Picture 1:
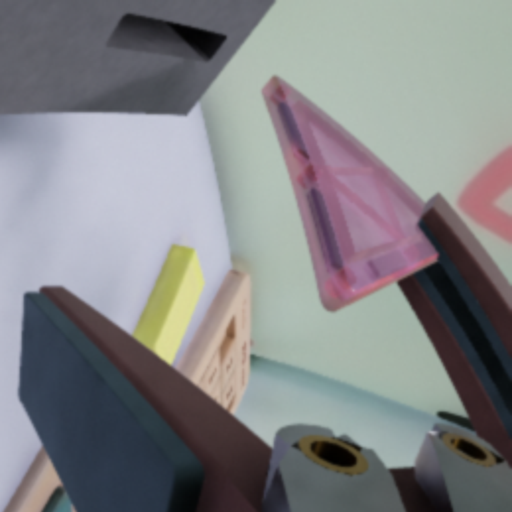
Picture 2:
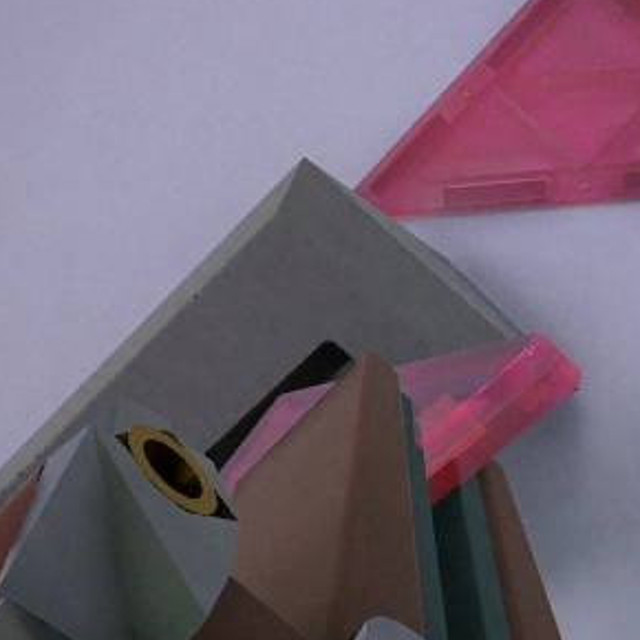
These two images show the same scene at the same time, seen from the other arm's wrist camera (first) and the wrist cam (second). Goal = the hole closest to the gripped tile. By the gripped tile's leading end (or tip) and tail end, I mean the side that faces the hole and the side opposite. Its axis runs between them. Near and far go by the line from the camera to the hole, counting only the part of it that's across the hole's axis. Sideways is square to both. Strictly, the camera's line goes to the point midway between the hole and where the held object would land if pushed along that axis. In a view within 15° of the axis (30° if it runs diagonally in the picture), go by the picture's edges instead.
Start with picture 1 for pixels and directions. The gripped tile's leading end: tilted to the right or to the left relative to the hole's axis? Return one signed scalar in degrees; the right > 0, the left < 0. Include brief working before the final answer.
Leading end at [268, 82]
50 mm back along its center line: [410, 258]
If it were straight, that would be at [407, 260]
The difference has a component of 3.2 px to the right
At about 4.24 px/mm, that's 3.2 / 4.24 = 0.8 mm
Its tail end leans asin(0.8 / 50) = 1° that way, so its leading end points to the left
=> -1

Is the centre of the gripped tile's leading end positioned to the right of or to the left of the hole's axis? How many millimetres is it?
right, 9.5 mm

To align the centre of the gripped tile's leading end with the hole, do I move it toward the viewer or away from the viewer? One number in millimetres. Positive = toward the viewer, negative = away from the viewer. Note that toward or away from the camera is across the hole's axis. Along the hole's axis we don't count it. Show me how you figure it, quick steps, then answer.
Picture 1: leading end at [268, 82], hole at [171, 39]
Picture 2: leading end at [296, 409], hole at [264, 438]
Let g be the gap along the axis, d the offset away from picture 1's camera, and s the offset to the right in picture 1
s ≈ 9.5 mm
In picture 1 it looks 21.8 mm out along the axis: 0.87 g + 0.5 d - 0.02 s = 21.8
In picture 2 it looks -5.3 mm out along the axis: 0.55 g - 0.63 d - 0.55 s = -5.3
Solving: g = 16.8 mm, d = 14.8 mm
=> 14.8
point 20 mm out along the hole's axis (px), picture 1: [230, 99]
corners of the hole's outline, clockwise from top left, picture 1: [124, 12], [228, 36], [208, 62], [103, 46]
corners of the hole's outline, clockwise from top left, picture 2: [159, 495], [328, 336], [375, 377], [204, 532]
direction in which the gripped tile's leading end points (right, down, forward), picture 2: [0.17, -0.35, 0.92]
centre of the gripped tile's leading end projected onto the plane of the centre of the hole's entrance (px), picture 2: [316, 351]
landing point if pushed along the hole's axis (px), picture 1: [221, 35]
